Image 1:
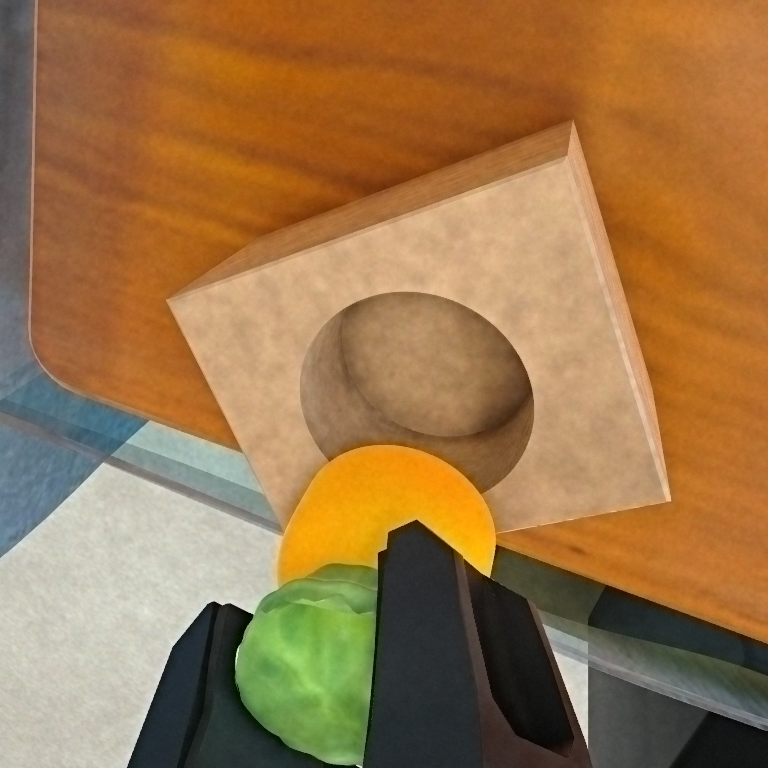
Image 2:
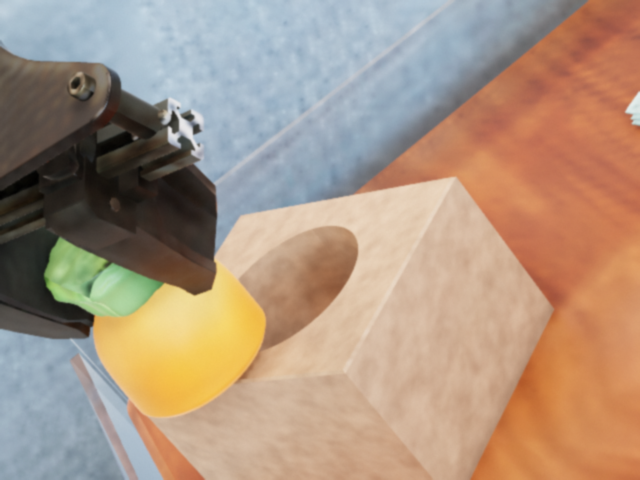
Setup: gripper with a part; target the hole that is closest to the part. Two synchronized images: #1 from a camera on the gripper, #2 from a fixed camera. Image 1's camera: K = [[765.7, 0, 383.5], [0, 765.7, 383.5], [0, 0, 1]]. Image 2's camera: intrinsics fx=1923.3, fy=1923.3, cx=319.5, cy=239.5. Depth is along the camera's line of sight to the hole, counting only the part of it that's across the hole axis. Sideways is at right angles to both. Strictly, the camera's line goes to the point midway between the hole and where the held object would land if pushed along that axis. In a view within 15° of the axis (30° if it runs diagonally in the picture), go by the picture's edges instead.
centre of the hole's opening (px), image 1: [413, 405]
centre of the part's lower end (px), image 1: [398, 527]
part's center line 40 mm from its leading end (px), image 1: [338, 685]
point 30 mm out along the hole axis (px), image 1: [369, 501]
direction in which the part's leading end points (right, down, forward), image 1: [0.23, -0.40, 0.89]
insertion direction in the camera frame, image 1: [0.23, -0.42, 0.88]
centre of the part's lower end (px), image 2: [203, 363]
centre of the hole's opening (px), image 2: [284, 289]
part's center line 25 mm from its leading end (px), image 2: [141, 288]
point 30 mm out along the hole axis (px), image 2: [210, 199]
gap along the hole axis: 1 mm
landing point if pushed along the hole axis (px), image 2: [205, 365]
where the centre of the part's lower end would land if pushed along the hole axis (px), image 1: [399, 524]
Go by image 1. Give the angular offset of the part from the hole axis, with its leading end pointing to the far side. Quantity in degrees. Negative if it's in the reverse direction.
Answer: 1
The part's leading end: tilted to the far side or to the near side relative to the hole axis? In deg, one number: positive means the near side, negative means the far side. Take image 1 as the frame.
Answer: -1
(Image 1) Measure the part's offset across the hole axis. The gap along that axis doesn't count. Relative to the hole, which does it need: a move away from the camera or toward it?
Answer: toward
